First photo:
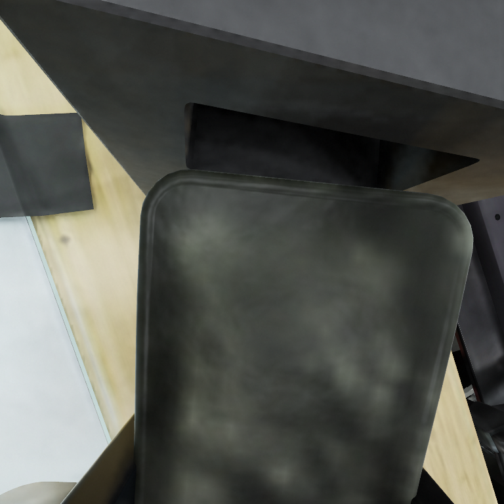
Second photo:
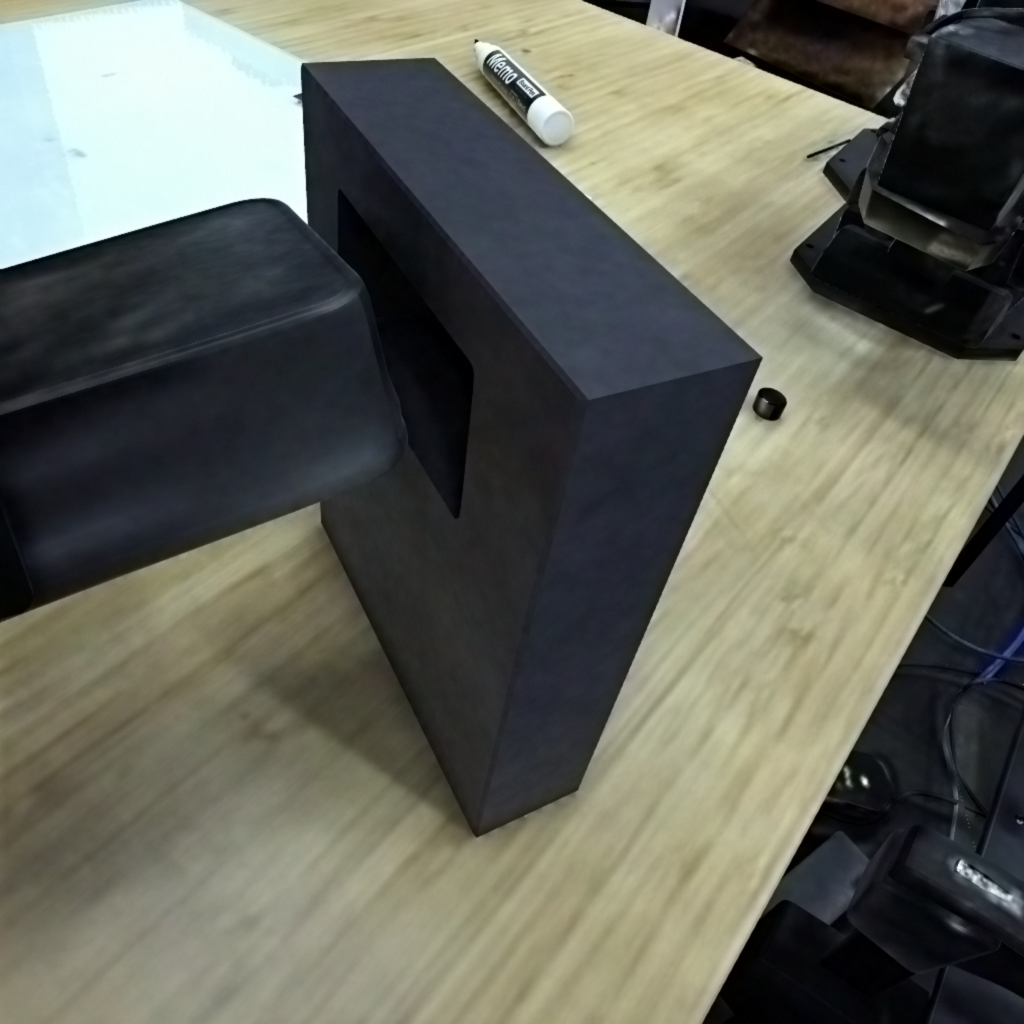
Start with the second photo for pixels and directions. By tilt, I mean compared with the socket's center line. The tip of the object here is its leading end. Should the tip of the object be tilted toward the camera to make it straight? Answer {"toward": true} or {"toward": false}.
{"toward": false}

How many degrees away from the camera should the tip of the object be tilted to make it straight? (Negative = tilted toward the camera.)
5°

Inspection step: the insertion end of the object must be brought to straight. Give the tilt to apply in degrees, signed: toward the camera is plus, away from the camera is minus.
-5°

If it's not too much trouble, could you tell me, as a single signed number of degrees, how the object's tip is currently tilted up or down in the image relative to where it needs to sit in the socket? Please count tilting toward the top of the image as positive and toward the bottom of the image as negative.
+8°

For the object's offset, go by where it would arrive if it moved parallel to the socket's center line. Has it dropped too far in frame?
No

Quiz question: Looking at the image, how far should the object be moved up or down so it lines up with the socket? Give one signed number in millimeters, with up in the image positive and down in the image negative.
-6.4 mm

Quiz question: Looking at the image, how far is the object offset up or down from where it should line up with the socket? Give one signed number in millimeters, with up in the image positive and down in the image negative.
+6.4 mm
